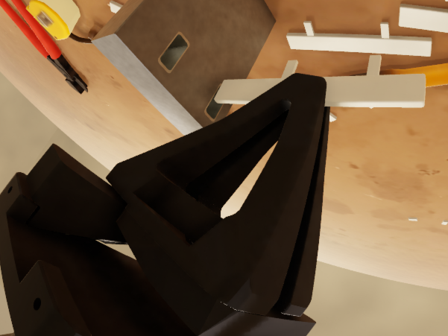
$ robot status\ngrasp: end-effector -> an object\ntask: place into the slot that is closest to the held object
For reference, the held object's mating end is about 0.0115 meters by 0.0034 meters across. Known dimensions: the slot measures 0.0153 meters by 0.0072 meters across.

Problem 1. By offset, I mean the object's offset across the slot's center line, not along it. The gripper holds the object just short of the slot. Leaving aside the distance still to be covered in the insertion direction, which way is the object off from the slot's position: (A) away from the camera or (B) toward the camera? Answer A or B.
B
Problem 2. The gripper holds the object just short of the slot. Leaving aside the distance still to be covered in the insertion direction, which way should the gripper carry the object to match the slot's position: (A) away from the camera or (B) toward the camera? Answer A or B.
A
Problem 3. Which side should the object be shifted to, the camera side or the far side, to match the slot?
The far side, 1.6 mm.
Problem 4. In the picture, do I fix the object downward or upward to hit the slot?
Fix it downward in the picture.
